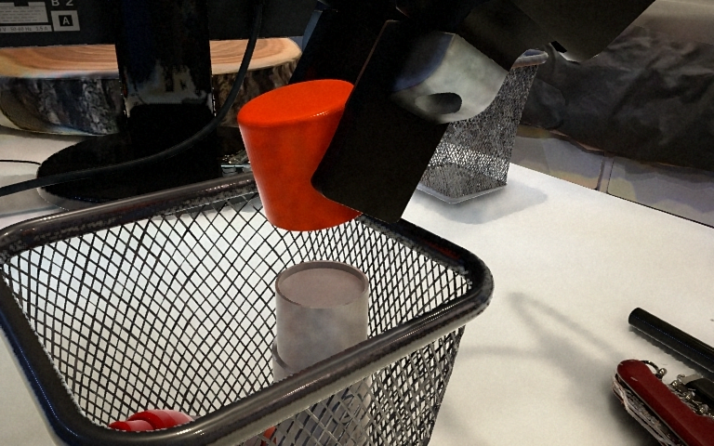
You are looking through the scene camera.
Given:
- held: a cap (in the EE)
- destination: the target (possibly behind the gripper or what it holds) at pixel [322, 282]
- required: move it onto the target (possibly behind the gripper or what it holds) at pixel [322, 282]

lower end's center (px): x=322, y=201
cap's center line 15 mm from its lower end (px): x=307, y=143
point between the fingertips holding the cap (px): x=320, y=185
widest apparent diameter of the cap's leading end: 115 px
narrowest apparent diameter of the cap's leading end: 53 px
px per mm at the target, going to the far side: 2.0
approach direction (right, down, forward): [-0.03, 0.91, 0.42]
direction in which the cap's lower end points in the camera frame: [0.19, 0.85, 0.50]
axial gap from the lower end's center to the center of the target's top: 21.9 mm
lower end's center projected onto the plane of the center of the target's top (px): x=321, y=281
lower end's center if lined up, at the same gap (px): x=322, y=201

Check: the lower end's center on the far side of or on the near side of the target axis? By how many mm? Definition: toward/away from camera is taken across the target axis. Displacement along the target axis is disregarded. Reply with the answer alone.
0.5 mm to the far side

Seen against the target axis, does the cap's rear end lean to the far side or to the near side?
near side

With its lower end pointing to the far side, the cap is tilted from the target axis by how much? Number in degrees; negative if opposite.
5.0

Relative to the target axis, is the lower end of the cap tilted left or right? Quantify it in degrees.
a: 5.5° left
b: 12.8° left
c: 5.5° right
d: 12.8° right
d

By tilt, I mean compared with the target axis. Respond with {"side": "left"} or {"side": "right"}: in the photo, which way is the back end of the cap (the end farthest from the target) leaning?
{"side": "left"}
